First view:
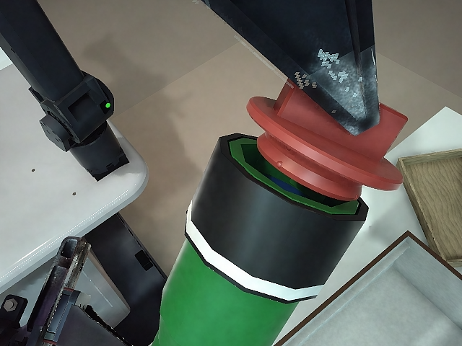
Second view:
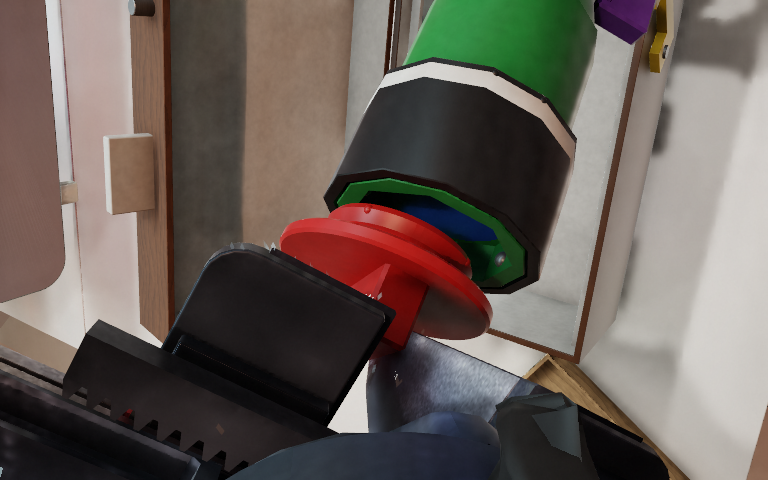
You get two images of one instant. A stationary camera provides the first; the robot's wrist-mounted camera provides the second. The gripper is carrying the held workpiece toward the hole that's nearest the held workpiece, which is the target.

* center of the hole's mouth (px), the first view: [294, 172]
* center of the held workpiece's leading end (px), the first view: [306, 168]
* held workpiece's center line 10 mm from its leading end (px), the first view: [320, 144]
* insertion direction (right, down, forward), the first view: [-0.39, 0.85, 0.36]
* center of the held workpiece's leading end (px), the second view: [400, 244]
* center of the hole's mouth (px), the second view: [428, 238]
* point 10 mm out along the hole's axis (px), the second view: [415, 271]
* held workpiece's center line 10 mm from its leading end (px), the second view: [386, 277]
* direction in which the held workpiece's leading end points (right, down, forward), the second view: [0.37, -0.85, 0.37]
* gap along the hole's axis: 5 mm
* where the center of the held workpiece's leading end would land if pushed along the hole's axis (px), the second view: [407, 229]
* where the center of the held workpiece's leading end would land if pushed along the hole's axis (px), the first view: [300, 180]
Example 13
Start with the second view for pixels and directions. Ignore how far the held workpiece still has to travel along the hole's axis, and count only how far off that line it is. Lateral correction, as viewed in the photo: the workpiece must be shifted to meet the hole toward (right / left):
Right
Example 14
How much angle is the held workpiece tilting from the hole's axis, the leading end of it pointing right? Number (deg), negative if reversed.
0
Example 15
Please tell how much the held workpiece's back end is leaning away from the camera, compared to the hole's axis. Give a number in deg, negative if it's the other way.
2
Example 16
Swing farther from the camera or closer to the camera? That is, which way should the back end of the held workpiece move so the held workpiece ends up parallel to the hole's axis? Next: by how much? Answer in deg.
2° closer
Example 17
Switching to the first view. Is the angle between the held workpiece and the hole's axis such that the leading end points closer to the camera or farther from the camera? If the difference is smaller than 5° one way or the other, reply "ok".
ok
